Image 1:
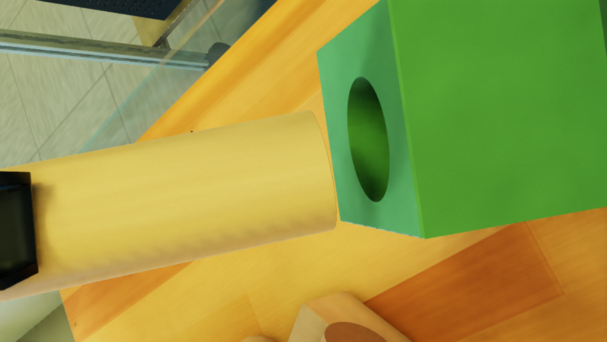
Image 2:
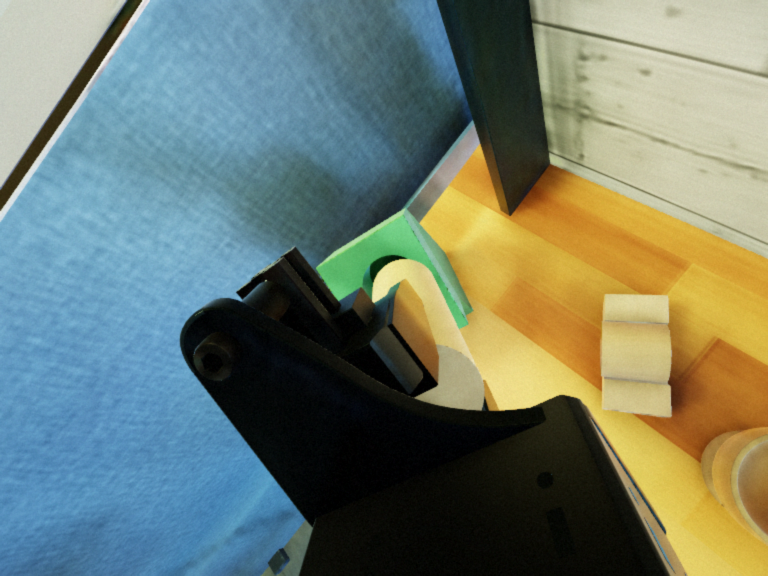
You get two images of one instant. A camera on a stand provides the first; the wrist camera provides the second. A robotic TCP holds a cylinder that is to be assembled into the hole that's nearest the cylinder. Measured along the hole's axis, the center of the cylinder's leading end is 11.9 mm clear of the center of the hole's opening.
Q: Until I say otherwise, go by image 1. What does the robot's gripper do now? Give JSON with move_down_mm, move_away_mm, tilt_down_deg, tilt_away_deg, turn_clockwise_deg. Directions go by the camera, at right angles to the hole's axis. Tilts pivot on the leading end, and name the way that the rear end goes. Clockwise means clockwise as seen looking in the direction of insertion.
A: {"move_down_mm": -5.5, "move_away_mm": -2.3, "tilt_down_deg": -3, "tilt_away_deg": -4, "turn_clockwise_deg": 0}

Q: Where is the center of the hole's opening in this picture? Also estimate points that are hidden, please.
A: (366, 139)

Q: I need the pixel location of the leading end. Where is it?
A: (320, 170)

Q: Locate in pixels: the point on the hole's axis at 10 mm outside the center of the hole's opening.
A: (326, 145)

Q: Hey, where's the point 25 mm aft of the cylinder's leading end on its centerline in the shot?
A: (217, 190)

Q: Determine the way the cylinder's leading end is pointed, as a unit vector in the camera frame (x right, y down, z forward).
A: [0.97, -0.20, 0.13]

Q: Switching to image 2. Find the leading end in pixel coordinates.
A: (404, 290)

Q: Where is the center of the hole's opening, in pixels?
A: (393, 285)

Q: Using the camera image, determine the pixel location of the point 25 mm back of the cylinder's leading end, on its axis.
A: (408, 308)

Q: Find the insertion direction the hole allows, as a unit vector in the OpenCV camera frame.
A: [0.08, -0.26, 0.96]

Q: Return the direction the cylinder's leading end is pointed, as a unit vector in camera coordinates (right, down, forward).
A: [-0.01, -0.29, 0.96]

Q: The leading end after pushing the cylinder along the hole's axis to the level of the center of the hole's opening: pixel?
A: (405, 283)

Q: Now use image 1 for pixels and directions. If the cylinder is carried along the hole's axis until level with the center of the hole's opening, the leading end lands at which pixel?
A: (367, 162)

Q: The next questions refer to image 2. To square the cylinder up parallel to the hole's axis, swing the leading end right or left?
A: Right

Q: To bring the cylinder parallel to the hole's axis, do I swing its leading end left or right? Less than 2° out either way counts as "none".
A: Right

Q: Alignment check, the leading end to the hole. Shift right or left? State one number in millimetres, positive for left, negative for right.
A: 6

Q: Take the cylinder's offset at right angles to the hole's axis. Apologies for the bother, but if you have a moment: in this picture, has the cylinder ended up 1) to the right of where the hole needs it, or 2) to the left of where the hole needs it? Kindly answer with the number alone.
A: 1
